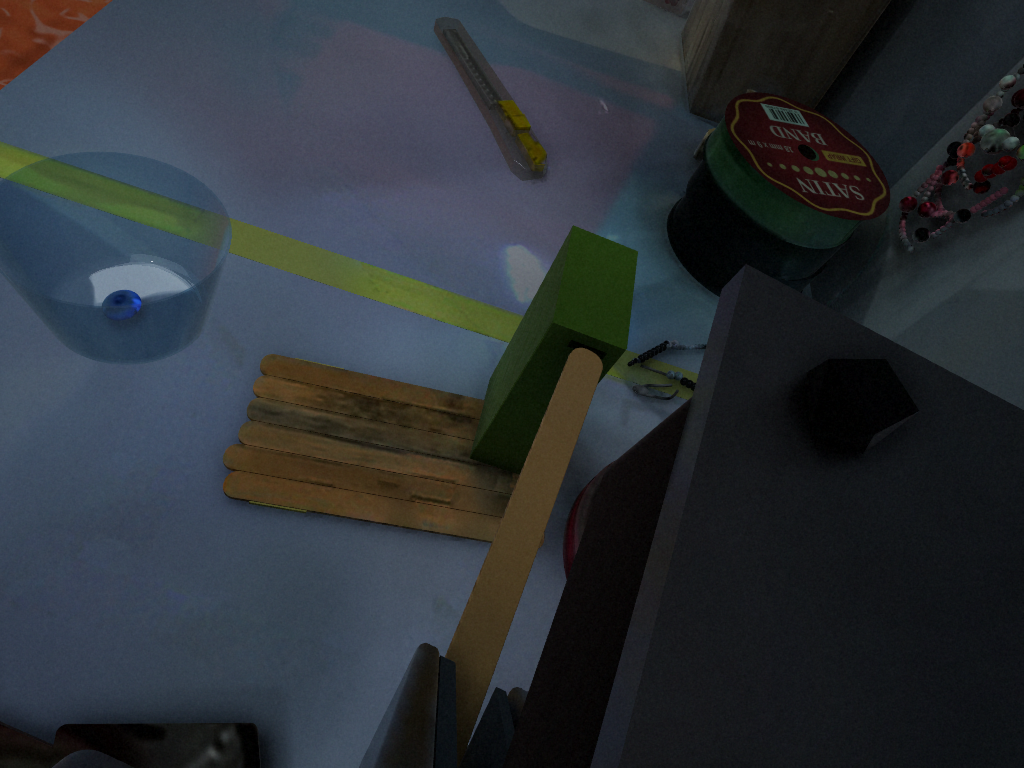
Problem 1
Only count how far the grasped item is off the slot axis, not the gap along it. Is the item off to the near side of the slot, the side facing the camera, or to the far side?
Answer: near

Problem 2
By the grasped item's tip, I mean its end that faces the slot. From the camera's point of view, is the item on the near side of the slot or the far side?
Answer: The near side.

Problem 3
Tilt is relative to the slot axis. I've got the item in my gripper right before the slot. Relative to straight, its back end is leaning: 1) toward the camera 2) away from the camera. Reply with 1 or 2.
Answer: 1

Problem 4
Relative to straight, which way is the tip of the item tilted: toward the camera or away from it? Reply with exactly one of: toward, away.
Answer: away

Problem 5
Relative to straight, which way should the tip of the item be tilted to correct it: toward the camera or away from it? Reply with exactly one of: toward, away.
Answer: toward

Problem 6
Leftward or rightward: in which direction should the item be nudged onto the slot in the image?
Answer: Leftward

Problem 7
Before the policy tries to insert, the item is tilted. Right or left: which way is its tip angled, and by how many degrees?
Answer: Right, 9 degrees
